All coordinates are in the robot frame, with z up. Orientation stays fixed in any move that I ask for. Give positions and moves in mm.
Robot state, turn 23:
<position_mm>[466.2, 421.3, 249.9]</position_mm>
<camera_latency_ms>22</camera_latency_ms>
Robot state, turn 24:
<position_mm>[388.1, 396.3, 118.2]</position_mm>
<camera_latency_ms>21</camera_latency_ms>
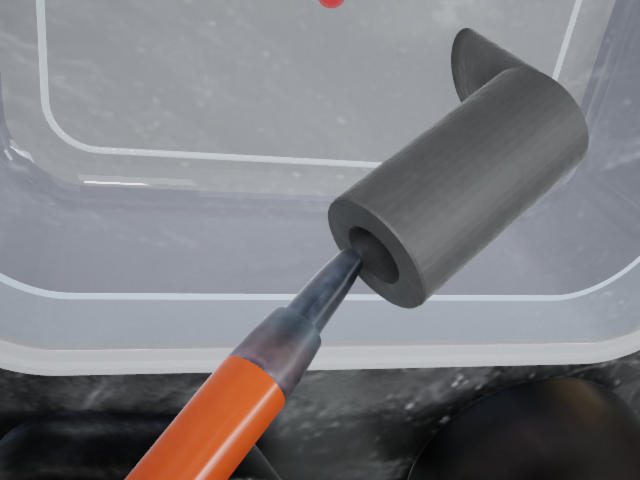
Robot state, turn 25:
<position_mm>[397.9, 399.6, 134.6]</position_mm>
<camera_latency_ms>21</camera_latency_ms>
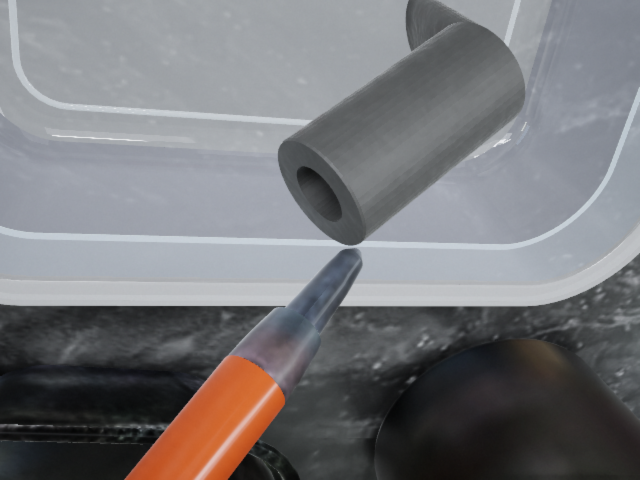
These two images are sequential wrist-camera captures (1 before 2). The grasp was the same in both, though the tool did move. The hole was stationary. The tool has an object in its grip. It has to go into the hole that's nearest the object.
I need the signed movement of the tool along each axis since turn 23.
[-68.3, -21.7, -115.3]
